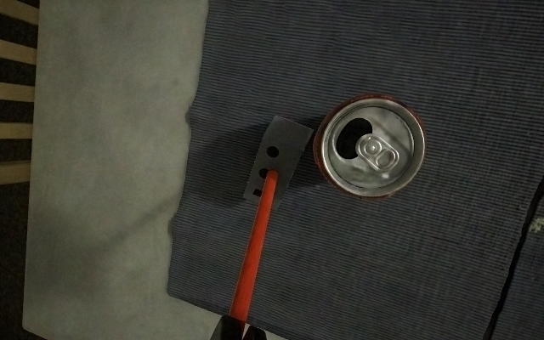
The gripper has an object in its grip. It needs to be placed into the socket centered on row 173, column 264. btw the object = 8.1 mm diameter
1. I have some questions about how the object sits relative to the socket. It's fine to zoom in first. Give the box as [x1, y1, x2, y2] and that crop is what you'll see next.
[230, 120, 330, 220]
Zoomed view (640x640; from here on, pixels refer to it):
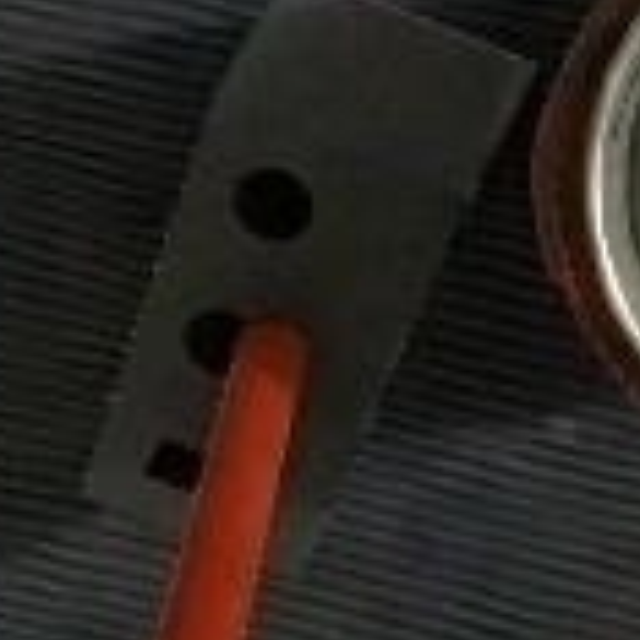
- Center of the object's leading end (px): [273, 340]
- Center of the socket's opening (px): [221, 342]
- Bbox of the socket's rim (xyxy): [183, 309, 259, 374]
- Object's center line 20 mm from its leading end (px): [247, 445]
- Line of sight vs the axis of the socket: 36°
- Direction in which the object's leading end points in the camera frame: [0.14, -0.57, 0.81]
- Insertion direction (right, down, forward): [0.22, -0.53, 0.82]
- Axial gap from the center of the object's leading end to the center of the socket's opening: 7.9 mm
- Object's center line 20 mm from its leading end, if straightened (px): [233, 437]
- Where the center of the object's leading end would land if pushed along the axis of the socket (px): [288, 306]
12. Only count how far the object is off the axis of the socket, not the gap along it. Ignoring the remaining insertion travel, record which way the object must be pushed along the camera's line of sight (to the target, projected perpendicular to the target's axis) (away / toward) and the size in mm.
Away, 9.1 mm
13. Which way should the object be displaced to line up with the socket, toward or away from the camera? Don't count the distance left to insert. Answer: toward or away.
away
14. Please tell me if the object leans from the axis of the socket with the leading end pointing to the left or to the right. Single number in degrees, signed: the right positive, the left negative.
-5
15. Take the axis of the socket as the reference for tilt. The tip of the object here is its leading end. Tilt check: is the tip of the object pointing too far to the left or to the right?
left
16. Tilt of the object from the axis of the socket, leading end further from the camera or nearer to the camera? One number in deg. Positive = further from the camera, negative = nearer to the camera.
-1
